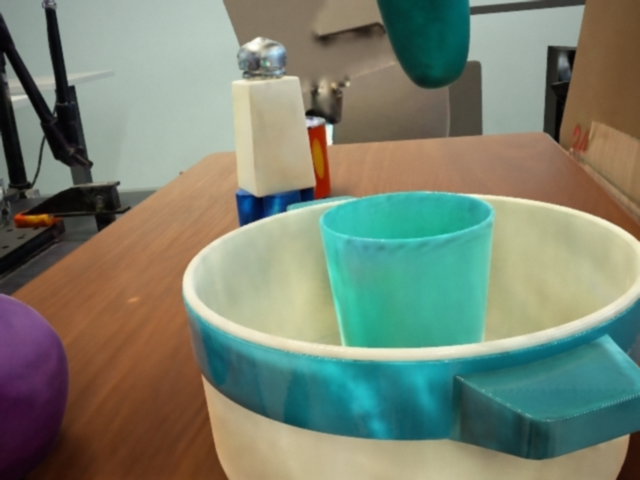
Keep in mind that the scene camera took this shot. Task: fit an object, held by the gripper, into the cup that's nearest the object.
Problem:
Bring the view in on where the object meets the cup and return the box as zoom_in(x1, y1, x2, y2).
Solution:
zoom_in(230, 0, 610, 380)
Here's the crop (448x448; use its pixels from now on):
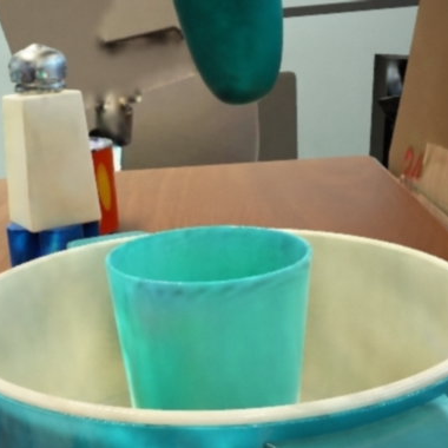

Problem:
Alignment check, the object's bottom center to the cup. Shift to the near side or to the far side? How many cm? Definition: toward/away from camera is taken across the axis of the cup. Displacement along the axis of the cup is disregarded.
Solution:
Near side, 0.5 cm

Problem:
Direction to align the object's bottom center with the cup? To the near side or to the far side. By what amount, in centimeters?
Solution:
Near side, 0.5 cm

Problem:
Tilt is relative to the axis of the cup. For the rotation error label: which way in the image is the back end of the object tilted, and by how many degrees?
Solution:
Left, 9°

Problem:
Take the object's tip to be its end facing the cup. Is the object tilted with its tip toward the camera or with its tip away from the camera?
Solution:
It's tilted 4° with its tip away from the camera.

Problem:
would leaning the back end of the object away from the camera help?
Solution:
yes

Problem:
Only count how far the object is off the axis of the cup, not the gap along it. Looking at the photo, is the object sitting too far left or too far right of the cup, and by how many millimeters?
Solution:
Too far right, 11 mm

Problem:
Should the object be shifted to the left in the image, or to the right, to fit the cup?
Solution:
It should be shifted to the left.
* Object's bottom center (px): (247, 103)
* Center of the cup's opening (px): (206, 251)
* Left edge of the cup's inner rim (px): (109, 256)
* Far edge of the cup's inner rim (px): (207, 227)
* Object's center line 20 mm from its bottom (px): (230, 14)
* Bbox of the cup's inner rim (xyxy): [109, 227, 307, 281]
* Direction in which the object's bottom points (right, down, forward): [0.25, 0.91, 0.33]
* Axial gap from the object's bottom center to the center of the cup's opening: 3.3 cm
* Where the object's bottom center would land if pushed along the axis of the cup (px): (252, 243)
